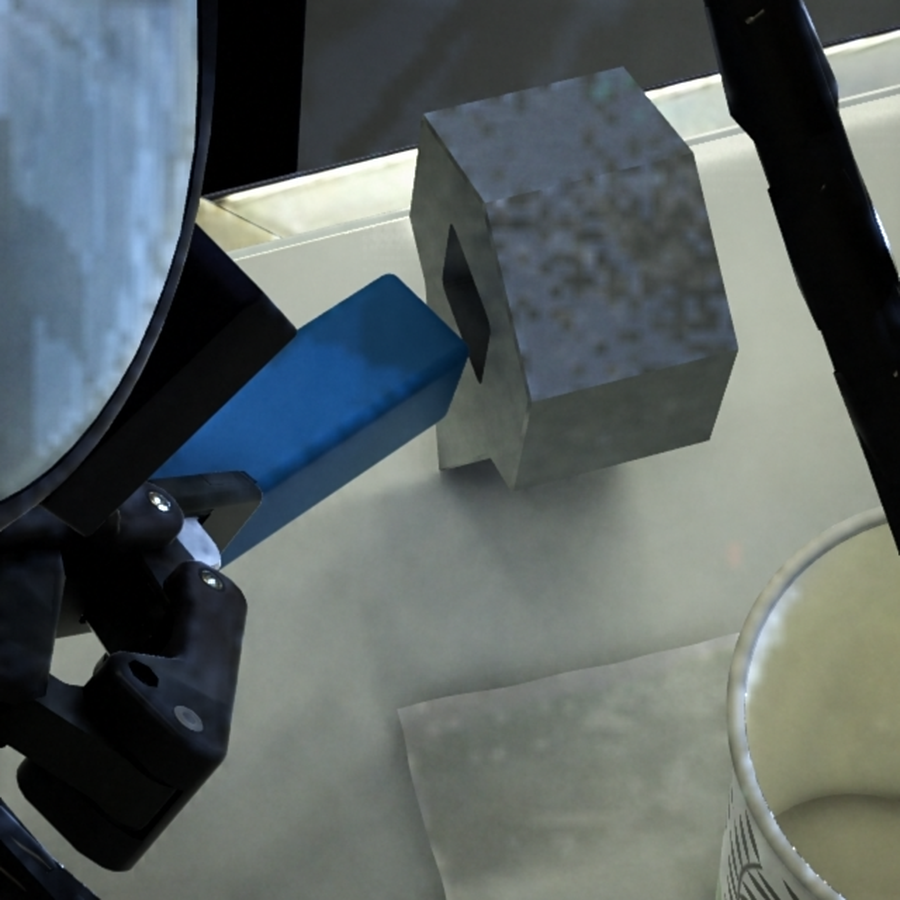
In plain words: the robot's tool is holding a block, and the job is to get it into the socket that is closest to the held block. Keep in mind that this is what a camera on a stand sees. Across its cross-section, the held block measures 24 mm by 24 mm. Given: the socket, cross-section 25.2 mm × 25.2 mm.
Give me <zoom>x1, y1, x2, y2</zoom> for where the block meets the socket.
<zoom>110, 140, 590, 620</zoom>
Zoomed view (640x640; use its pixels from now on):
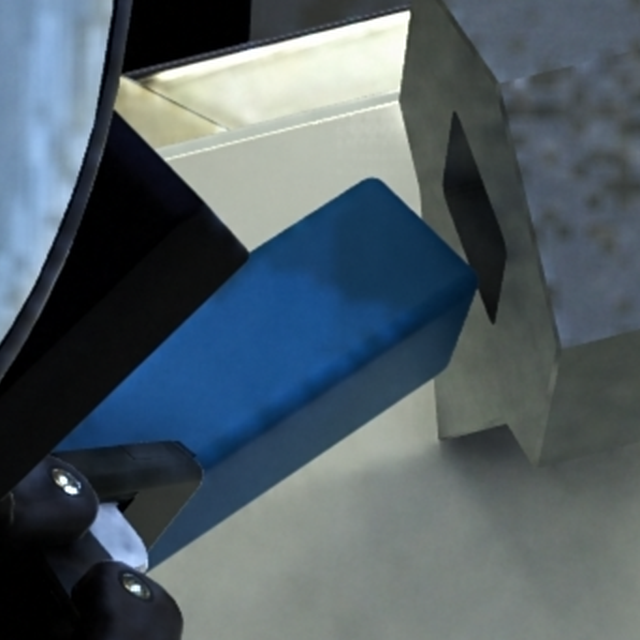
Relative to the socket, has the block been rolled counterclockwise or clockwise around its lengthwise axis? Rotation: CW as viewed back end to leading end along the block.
counterclockwise
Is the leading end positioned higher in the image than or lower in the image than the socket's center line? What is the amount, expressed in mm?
5.0 mm lower
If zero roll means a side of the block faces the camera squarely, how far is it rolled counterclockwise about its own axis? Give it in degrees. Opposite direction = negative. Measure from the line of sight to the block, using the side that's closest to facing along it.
22
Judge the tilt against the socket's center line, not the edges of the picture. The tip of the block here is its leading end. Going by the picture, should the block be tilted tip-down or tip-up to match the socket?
tip-down
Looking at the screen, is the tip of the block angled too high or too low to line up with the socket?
Too high
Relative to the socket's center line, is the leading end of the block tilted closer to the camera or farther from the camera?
farther
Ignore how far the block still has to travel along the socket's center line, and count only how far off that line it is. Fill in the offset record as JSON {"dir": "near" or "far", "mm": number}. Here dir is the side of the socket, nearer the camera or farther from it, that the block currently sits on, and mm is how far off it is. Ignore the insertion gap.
{"dir": "near", "mm": 7.0}
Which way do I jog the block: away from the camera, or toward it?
away
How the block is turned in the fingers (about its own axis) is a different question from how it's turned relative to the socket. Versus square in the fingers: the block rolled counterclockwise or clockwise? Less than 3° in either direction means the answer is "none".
none
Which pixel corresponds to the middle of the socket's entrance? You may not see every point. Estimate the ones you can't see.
(473, 218)
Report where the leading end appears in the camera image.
(414, 268)
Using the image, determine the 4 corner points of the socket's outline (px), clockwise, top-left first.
(453, 104), (508, 249), (493, 331), (441, 189)
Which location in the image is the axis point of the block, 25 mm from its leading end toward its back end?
(291, 350)
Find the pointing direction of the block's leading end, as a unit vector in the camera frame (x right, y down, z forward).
[0.70, -0.48, 0.53]
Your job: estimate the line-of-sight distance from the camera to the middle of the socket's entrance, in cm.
65.1 cm
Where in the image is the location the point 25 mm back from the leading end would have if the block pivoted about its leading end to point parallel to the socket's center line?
(251, 310)
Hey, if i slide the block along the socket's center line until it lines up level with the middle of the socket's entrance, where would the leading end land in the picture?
(492, 249)
